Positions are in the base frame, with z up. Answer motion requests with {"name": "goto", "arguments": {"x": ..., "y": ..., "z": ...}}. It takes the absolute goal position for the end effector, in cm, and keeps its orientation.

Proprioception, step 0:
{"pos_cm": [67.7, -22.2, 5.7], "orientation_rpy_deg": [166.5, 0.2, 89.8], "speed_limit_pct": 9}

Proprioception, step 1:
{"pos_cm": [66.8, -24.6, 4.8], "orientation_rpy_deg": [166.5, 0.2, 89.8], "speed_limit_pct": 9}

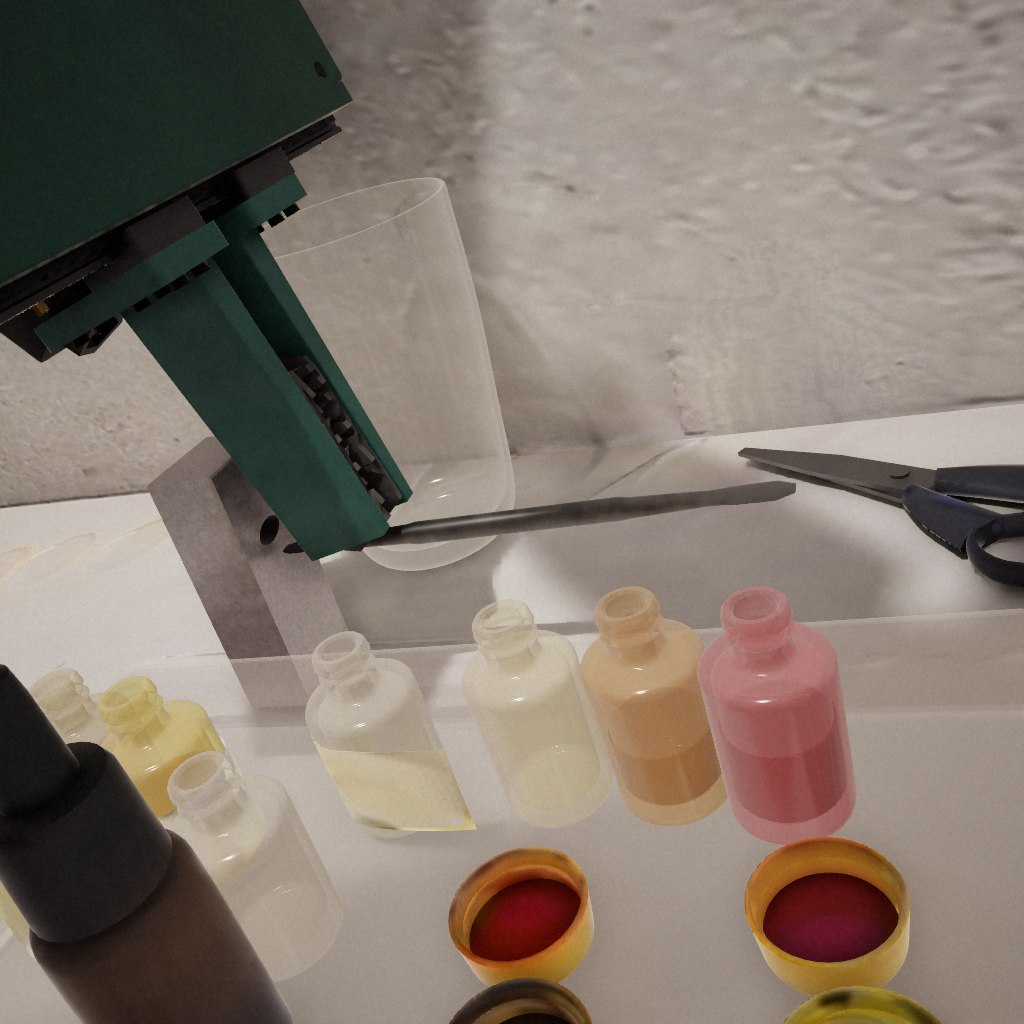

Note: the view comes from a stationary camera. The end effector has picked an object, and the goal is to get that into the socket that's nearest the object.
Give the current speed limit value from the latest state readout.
9%
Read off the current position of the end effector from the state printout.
[66.8, -24.6, 4.8]
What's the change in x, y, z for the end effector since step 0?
[-0.9, -2.4, -0.9]
